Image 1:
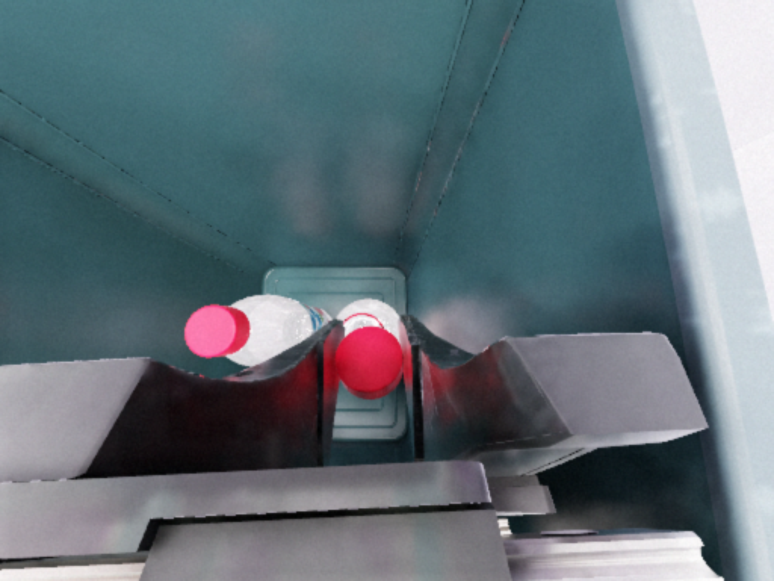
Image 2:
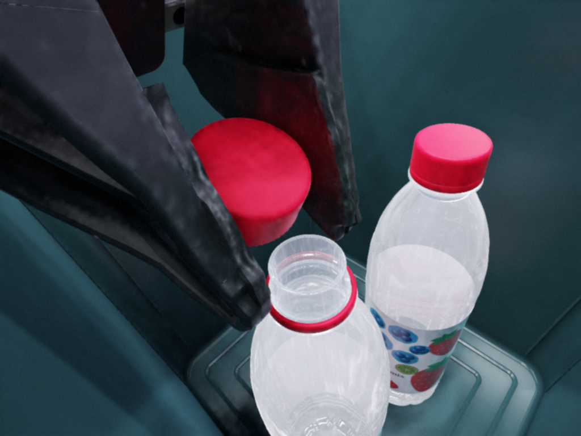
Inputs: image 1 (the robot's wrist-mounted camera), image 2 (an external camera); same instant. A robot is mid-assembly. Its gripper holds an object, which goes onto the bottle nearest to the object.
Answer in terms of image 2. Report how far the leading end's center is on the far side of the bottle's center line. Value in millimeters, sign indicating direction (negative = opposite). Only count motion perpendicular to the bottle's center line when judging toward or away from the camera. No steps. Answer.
+5
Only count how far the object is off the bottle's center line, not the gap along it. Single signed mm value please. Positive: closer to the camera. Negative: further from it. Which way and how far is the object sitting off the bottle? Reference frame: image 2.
-5
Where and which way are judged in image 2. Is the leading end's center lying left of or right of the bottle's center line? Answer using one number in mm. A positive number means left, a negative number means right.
+15
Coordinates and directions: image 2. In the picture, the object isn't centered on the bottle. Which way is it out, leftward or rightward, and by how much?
Leftward, 15 mm
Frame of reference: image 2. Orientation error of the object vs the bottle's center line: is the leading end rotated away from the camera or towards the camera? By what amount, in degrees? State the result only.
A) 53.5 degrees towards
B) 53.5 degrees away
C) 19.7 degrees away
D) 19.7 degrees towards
C
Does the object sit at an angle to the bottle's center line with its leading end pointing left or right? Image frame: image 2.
left
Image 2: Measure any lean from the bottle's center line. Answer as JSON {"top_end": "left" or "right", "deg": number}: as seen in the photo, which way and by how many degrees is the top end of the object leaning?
{"top_end": "right", "deg": 17.6}
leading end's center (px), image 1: (371, 365)
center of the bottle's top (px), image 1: (359, 337)
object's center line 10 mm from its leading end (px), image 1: (369, 358)
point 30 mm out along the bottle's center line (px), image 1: (353, 339)
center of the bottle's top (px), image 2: (306, 261)
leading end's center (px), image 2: (243, 193)
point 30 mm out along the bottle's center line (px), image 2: (298, 185)
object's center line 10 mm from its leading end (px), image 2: (248, 171)
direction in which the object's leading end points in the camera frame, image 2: [-0.25, 0.50, 0.83]
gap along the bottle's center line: 27 mm
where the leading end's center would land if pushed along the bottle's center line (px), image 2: (259, 258)
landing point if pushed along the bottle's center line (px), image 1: (373, 359)
